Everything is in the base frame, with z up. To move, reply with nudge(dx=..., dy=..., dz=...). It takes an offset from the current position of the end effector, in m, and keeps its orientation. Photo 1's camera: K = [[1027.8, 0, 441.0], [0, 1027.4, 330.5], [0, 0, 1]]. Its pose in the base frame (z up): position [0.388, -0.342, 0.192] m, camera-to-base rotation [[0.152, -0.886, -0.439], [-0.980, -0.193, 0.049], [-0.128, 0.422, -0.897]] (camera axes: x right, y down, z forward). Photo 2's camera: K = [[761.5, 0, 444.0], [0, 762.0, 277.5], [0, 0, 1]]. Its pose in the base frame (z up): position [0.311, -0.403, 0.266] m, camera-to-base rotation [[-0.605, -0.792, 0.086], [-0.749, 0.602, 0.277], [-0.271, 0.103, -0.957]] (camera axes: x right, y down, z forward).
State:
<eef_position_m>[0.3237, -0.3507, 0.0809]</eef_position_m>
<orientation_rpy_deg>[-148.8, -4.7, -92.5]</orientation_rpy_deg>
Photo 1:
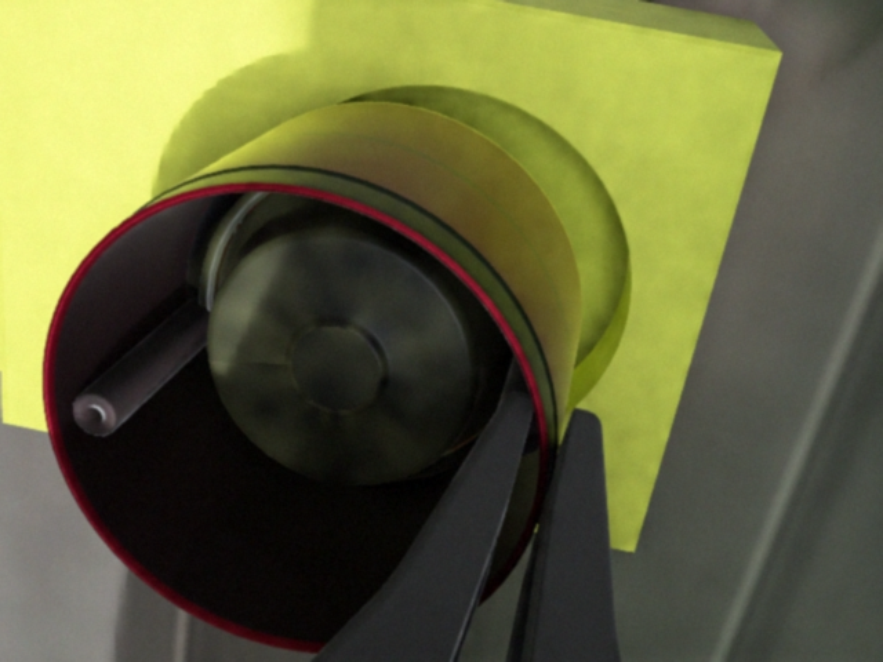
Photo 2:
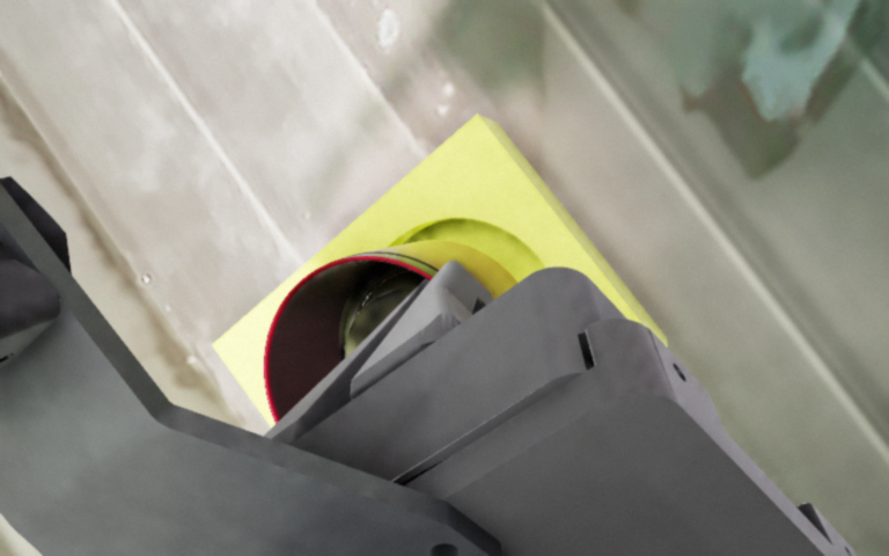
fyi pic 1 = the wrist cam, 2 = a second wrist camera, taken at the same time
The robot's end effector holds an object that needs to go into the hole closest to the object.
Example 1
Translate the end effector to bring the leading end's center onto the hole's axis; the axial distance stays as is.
nudge(dx=0.0017, dy=-0.0067, dz=0.0000)
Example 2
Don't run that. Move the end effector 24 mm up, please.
nudge(dx=0.0000, dy=0.0000, dz=0.0240)
